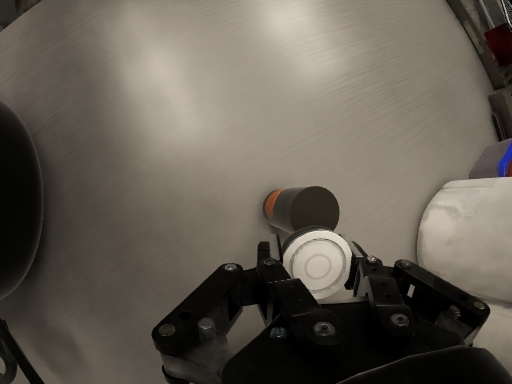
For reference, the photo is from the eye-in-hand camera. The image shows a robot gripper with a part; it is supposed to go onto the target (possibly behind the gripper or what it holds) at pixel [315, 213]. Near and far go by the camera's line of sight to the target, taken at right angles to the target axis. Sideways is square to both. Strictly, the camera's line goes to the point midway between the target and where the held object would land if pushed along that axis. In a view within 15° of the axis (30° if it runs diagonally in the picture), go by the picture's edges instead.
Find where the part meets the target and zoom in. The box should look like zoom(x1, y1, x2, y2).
zoom(210, 130, 410, 330)
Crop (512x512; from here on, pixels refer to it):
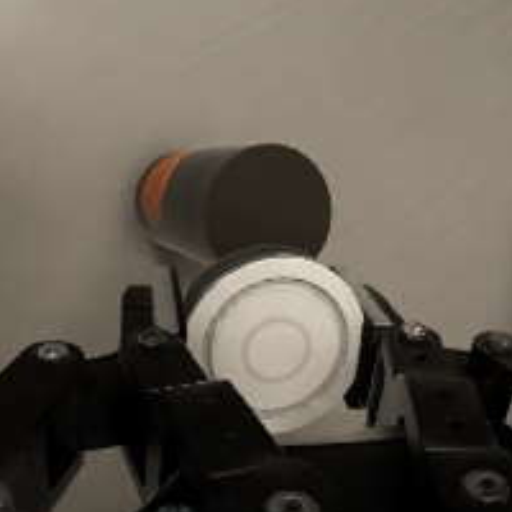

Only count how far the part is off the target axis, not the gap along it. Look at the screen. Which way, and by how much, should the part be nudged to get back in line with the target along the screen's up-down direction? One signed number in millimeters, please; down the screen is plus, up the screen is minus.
-28.3 mm

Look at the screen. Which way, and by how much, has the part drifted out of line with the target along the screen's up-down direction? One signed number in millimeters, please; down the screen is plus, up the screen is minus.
+28.3 mm

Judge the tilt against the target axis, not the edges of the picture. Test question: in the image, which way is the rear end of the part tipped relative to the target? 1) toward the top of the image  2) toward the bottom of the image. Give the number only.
2

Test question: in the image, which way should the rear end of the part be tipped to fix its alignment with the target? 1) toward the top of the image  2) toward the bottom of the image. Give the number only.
1

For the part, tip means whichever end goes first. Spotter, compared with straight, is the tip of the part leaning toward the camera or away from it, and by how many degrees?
Away from the camera, 8°

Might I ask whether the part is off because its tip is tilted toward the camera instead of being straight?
No

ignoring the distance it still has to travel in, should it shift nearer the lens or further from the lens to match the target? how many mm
further from the lens, 8.2 mm

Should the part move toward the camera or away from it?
away

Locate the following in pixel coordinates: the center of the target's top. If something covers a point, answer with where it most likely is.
[270, 214]

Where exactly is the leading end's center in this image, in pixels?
[263, 330]

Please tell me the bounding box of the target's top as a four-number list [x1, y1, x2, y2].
[204, 144, 331, 284]

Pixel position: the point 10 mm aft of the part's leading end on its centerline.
[273, 346]

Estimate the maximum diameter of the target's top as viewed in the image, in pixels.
140

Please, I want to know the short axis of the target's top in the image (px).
126

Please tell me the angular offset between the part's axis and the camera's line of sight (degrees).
24

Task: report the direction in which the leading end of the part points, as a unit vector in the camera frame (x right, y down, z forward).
[-0.01, -0.09, 1.00]

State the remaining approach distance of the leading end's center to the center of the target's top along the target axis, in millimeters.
35.8 mm

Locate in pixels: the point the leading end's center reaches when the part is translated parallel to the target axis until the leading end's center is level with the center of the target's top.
[211, 300]

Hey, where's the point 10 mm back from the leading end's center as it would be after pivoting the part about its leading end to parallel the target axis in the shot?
[282, 341]
